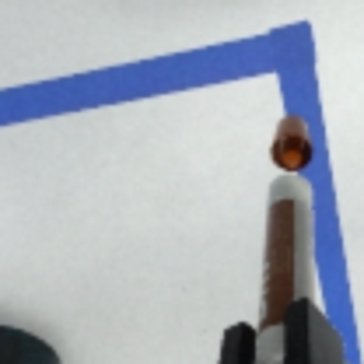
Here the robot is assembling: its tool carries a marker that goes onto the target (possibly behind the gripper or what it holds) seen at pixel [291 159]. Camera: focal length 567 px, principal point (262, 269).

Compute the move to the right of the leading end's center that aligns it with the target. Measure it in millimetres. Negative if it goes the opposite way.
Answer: 0.3
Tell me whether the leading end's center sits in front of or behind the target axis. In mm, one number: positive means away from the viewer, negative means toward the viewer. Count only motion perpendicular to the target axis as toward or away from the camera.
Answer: -1.9
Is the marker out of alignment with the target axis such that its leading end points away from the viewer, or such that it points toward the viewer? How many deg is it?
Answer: away, 1 degree
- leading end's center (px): (290, 192)
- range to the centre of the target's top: 25.5 cm
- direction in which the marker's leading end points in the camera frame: [0.05, -0.65, 0.76]
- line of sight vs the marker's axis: 33 degrees
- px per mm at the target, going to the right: 2.3
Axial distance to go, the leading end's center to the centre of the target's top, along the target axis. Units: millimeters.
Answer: Can't tell exactly at this size: roughly 21 to 48 mm. A closer look would settle it.
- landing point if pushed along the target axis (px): (291, 155)
